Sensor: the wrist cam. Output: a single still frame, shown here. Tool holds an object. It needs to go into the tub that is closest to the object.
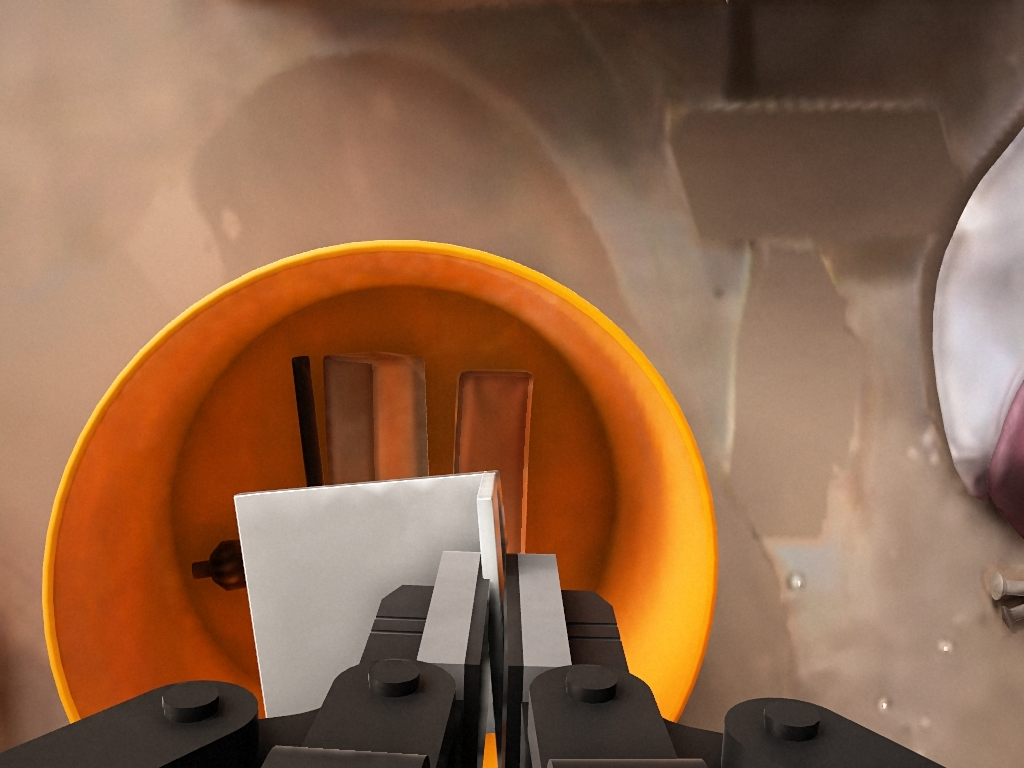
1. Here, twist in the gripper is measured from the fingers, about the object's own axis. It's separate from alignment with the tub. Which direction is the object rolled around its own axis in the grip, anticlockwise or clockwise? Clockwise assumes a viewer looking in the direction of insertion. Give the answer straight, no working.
anticlockwise
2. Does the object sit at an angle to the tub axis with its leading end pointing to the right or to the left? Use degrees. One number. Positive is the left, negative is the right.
-5
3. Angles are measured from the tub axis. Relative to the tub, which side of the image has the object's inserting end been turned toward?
Right
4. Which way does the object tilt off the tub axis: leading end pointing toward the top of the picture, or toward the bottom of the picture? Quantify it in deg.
down, 3°
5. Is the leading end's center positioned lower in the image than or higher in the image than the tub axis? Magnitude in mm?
lower, 1.0 mm
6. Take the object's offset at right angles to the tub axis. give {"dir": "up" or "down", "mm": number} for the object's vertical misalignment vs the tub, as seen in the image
{"dir": "down", "mm": 1.0}
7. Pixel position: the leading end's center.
(383, 610)
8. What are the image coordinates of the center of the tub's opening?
(391, 578)
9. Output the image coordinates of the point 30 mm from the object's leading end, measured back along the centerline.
(352, 656)
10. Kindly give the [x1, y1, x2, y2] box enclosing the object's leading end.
[237, 463, 529, 756]
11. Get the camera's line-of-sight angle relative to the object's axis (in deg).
13°
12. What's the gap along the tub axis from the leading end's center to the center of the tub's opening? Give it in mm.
Unclear from nearly end-on: roughly 9 to 29 mm. A side view would settle it.
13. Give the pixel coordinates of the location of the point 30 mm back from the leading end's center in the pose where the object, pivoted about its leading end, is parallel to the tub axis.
(373, 666)
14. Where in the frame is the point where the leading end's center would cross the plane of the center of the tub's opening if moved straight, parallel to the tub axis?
(387, 584)
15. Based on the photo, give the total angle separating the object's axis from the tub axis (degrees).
6°
